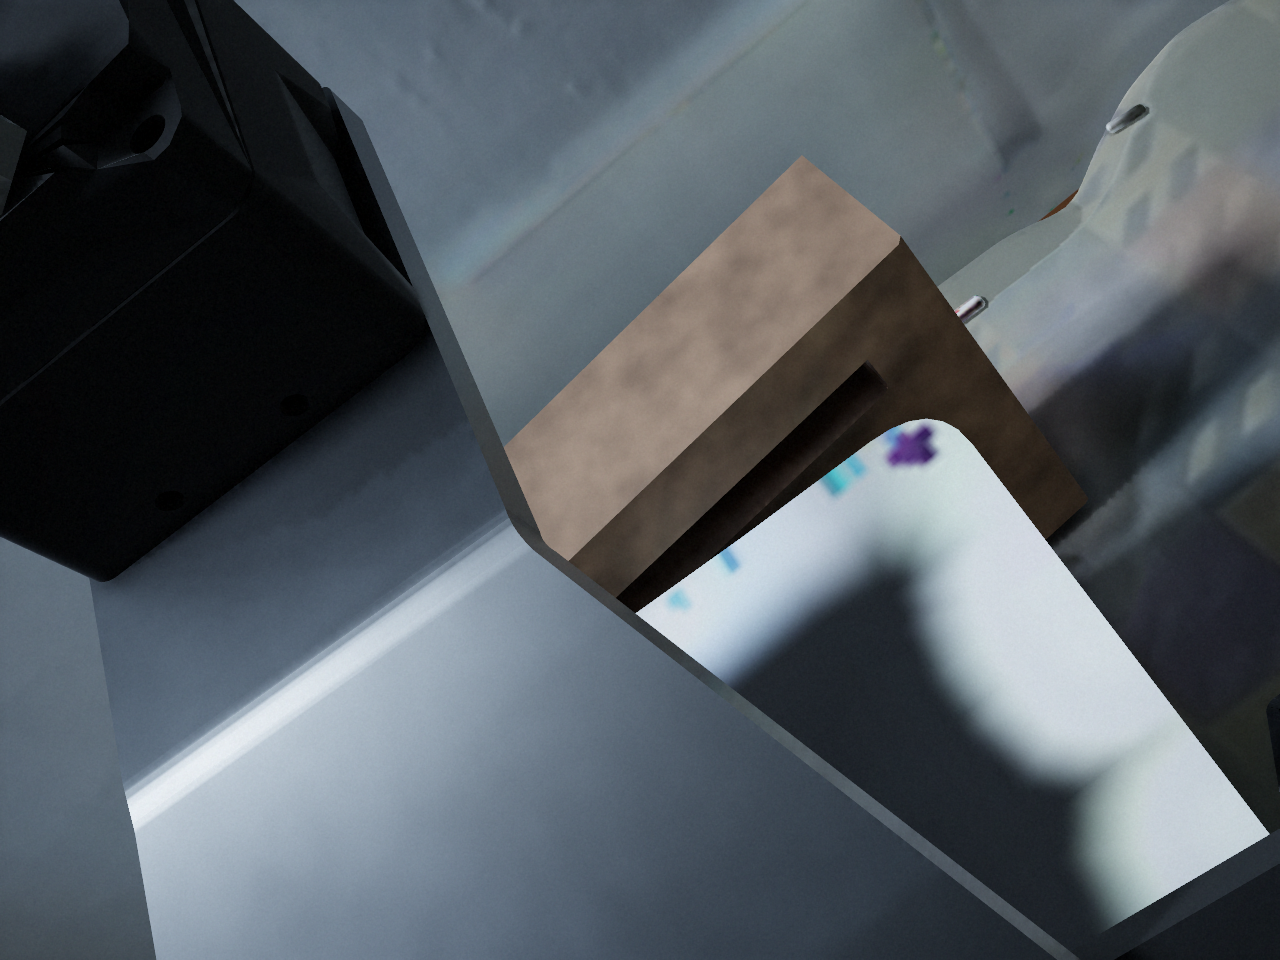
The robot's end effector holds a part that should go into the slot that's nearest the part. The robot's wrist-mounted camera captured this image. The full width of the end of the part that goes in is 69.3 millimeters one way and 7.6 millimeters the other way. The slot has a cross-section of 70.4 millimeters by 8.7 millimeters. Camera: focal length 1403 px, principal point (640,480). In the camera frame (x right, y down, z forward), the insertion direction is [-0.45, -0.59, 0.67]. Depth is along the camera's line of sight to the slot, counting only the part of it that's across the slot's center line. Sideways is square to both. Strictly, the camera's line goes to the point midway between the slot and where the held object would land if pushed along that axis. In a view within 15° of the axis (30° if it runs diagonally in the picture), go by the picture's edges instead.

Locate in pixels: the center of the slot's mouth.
(706,537)

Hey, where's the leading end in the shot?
(755,544)

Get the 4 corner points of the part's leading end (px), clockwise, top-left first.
(588,645), (906,413), (926,439), (616,663)

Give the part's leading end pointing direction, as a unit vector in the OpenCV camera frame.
[-0.31, -0.66, 0.68]

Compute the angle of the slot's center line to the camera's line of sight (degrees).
51.3 degrees

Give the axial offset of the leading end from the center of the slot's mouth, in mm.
3.6 mm

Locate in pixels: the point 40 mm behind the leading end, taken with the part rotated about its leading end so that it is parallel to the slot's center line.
(909,732)

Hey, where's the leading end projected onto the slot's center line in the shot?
(718,552)

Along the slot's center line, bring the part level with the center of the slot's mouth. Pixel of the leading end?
(743,529)

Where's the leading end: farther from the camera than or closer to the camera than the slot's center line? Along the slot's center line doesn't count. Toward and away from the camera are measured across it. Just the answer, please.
farther

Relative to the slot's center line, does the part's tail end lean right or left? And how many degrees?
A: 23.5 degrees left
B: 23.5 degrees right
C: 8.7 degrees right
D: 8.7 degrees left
D

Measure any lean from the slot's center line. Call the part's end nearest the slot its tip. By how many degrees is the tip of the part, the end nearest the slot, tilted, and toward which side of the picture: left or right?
8.7° to the right

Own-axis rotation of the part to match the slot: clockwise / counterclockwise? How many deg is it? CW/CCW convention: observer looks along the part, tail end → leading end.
counterclockwise, 1.0 degrees

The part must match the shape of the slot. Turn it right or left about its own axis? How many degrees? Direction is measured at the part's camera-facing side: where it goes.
left, 1.0 degrees

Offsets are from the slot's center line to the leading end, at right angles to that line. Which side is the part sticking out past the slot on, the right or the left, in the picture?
right

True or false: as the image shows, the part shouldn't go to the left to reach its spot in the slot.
False
